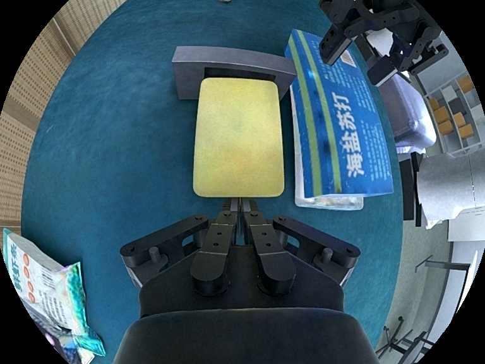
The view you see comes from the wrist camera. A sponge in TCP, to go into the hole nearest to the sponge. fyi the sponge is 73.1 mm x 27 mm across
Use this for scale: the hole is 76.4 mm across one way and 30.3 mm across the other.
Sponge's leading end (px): (238, 85)
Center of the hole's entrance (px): (238, 79)
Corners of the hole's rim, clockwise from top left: (202, 66), (276, 75), (268, 92), (202, 86)
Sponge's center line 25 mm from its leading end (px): (238, 105)
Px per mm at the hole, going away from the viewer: 0.6
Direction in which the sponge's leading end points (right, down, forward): [0.00, -0.99, 0.10]
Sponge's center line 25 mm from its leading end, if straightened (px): (238, 104)
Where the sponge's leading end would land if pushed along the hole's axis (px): (238, 77)
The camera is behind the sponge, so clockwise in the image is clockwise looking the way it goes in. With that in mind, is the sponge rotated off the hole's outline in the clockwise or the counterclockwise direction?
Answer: It's rotated off in the counterclockwise direction.
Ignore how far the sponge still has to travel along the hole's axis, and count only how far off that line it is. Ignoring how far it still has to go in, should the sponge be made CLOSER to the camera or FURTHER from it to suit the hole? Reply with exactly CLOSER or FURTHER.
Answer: FURTHER
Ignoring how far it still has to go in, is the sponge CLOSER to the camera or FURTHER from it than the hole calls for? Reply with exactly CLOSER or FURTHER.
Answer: CLOSER
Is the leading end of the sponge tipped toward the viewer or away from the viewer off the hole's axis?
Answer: Toward
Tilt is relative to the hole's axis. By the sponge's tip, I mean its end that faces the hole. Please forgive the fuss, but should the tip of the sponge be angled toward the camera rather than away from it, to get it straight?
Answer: No
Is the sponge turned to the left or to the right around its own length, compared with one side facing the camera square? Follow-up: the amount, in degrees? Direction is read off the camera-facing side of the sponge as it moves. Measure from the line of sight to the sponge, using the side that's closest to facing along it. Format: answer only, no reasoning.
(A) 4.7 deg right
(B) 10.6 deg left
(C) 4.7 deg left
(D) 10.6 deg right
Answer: A
